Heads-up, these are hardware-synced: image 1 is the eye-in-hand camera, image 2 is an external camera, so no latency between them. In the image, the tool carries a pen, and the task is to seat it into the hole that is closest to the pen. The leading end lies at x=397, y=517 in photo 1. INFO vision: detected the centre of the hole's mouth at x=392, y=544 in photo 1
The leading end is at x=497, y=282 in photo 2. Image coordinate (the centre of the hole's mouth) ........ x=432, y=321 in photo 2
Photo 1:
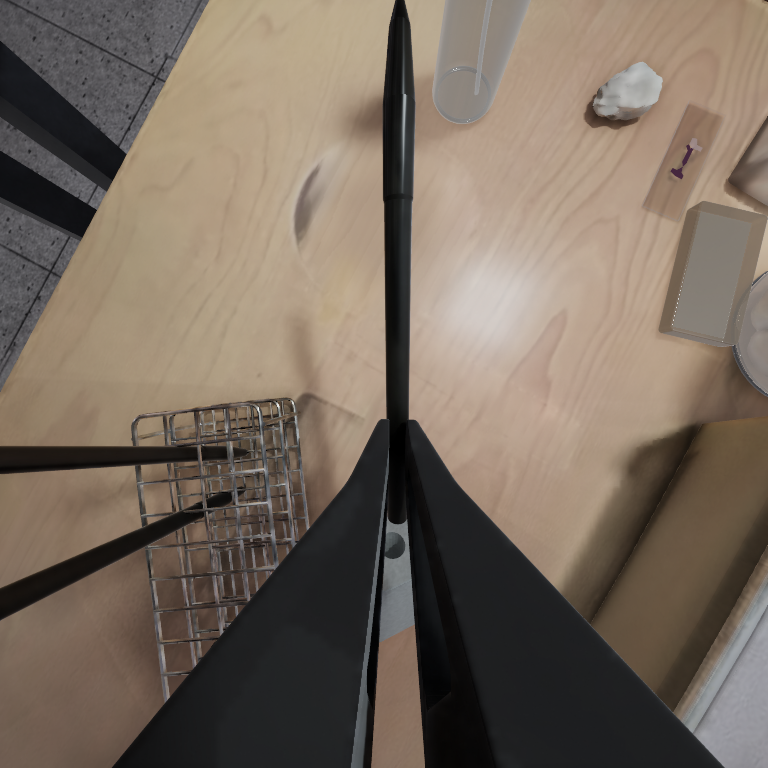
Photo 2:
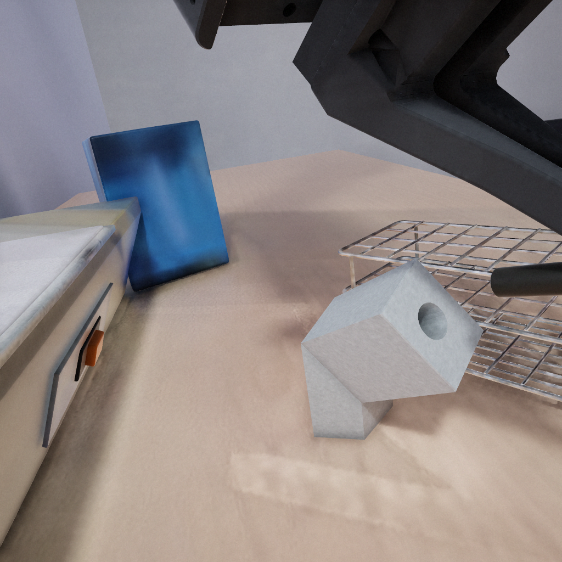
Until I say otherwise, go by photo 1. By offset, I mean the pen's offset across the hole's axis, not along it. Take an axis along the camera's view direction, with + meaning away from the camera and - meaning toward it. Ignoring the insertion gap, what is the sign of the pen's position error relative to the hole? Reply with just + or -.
-

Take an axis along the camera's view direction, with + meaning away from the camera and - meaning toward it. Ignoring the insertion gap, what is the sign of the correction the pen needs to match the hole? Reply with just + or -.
+

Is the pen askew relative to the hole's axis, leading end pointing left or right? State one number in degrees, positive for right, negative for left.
+1

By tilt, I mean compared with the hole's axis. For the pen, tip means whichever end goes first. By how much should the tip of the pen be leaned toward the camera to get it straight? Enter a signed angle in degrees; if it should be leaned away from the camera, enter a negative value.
-14°
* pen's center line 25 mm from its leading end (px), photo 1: x=397, y=460
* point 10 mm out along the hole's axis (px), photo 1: x=392, y=531
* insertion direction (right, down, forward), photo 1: [0.01, 0.86, 0.51]
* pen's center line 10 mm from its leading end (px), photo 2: x=537, y=279
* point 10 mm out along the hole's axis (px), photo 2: x=458, y=313
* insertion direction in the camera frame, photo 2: [-0.45, 0.30, 0.84]
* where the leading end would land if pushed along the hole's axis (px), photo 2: x=422, y=308
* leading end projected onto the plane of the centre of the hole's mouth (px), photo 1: x=396, y=556
